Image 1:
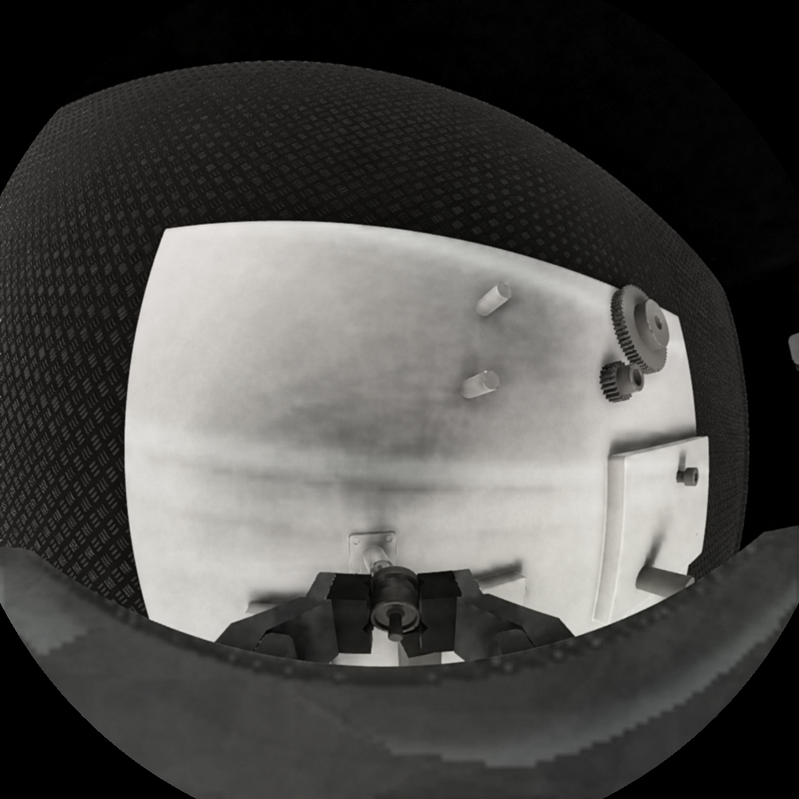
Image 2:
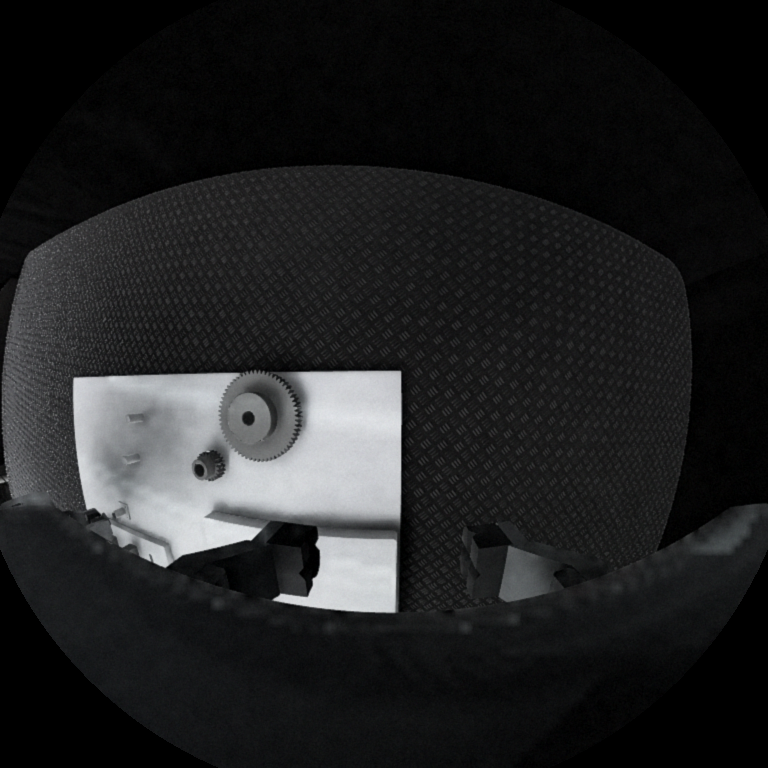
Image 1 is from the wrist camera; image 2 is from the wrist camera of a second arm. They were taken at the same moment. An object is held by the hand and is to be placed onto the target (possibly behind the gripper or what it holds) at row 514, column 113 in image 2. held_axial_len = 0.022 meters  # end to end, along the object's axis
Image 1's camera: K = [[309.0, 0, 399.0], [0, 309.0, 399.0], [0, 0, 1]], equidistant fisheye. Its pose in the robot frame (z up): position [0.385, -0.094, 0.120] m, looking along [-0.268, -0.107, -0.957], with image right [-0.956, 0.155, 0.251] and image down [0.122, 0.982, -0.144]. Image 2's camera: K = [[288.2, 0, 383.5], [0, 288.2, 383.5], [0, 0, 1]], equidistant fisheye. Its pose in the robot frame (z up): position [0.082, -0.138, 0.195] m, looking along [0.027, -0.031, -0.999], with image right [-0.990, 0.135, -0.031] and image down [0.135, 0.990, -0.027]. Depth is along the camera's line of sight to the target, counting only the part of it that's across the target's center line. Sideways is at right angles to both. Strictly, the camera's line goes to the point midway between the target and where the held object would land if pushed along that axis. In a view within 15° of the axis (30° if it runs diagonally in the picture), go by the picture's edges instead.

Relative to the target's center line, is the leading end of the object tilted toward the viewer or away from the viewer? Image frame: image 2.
Toward
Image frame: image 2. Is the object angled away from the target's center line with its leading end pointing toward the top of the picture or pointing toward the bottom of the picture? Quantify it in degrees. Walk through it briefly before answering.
Leading end at x=107, y=518
10 mm back along its center line: x=100, y=523
If it were straight, that would be at x=100, y=521
The difference has a component of 1.3 px toward the bottom of the picture
At about 1.04 px/mm, that's 1.3 / 1.04 = 1.2 mm
Its tail end leans asin(1.2 / 10) = 7° that way, so its leading end points toward the top of the picture
Final answer: 7 degrees up
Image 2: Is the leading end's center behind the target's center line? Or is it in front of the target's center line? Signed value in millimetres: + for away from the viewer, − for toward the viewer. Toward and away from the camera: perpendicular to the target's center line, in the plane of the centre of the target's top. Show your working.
Image 2: leading end at x=107, y=518, target at x=113, y=514
Image 1: leading end at x=395, y=583, target at x=381, y=570
Let g be the gap along the axis, d the offset away from image 2's camera, and s the offset downward in image 2
s ≈ 0.9 mm
In image 2 it looks 8.9 mm out along the axis: 0.87 g + 0.49 d = 8.9
In image 1 it looks 1.7 mm across the axis (right is positive): -1.0 d + 0.04 s = 1.7
Solving: g = 11.2 mm, d = -1.7 mm
Final answer: -1.7
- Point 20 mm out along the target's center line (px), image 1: x=396, y=597
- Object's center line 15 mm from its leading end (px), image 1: x=395, y=618
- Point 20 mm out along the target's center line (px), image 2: x=100, y=520
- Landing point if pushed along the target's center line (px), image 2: x=114, y=515
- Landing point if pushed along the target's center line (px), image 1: x=387, y=570
